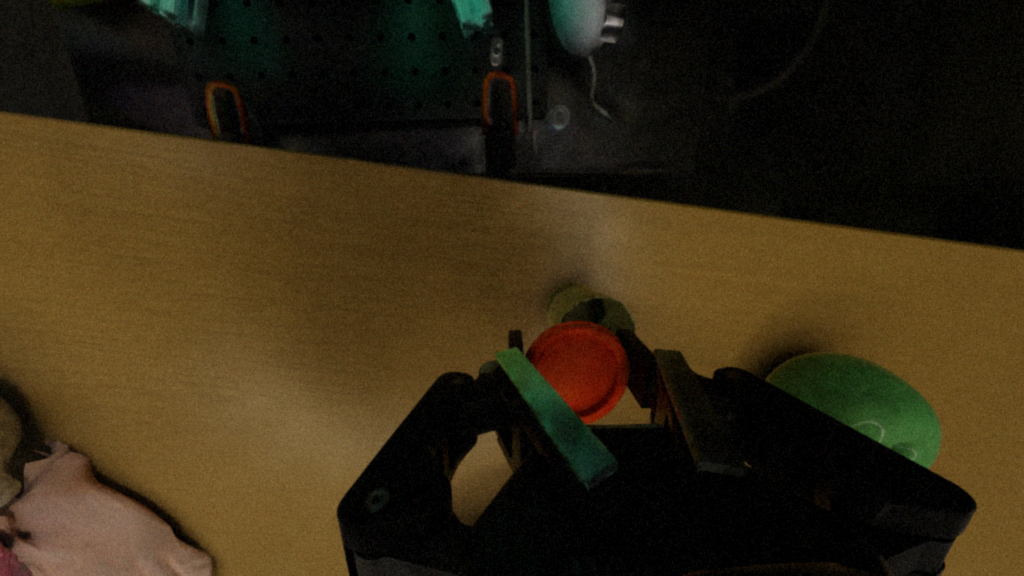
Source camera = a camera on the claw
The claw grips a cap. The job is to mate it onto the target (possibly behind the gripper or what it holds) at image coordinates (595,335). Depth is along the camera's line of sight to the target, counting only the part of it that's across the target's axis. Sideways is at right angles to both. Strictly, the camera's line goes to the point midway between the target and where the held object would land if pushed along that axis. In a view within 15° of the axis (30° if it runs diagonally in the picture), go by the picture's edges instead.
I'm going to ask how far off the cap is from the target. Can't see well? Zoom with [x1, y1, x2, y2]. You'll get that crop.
[440, 200, 670, 430]
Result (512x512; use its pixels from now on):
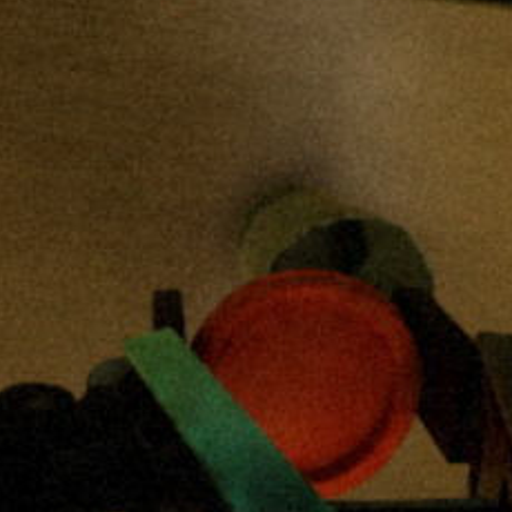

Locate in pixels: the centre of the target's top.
x=346, y=302

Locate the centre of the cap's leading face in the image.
x=298, y=381

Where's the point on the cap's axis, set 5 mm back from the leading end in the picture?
x=304, y=391

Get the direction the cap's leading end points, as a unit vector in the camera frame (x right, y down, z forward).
[-0.05, -0.18, 0.98]

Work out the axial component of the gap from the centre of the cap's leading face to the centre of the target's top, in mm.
24.7 mm

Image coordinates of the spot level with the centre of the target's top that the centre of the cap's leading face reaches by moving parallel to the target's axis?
x=276, y=332

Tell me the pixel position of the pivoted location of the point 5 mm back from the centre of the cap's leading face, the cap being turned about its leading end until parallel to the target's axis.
x=304, y=392

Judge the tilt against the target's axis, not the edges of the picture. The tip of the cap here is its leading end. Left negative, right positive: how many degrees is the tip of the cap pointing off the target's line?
-2°

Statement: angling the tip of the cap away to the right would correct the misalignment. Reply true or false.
true

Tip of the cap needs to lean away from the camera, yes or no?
No

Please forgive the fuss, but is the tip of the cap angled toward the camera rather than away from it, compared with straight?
No

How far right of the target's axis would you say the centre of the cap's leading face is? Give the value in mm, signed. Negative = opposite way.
-19.2

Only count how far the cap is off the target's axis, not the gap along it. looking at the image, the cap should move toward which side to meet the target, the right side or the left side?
the right side
